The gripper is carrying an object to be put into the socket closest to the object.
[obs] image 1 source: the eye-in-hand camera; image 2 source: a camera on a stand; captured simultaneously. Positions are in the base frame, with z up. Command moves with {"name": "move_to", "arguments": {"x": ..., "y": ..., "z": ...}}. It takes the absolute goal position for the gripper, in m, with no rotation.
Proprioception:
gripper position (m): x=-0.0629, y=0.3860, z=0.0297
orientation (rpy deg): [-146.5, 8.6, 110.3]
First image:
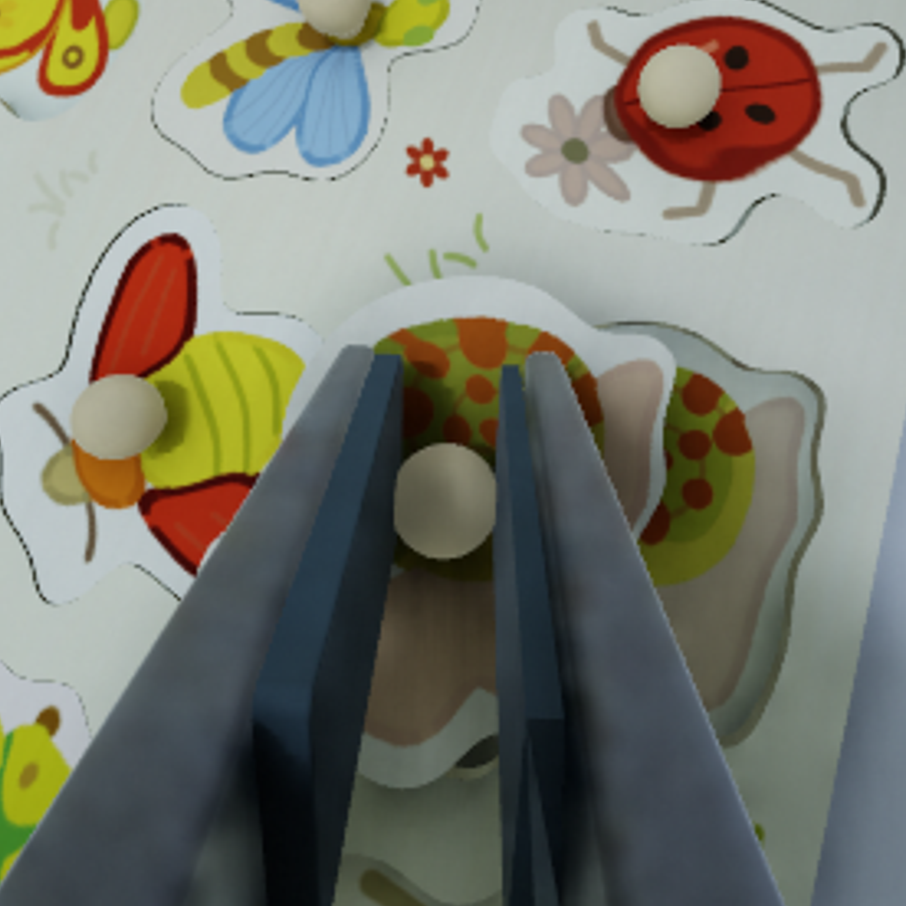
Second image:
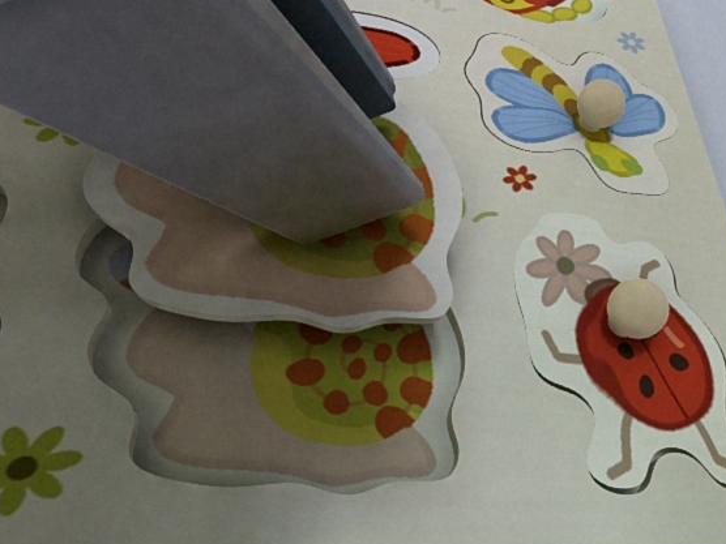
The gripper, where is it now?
x=-0.0629, y=0.3860, z=0.0297
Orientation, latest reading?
[-146.5, 8.6, 110.3]
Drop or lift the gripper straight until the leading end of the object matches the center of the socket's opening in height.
{"name": "move_to", "arguments": {"x": -0.0629, "y": 0.3860, "z": 0.0171}}
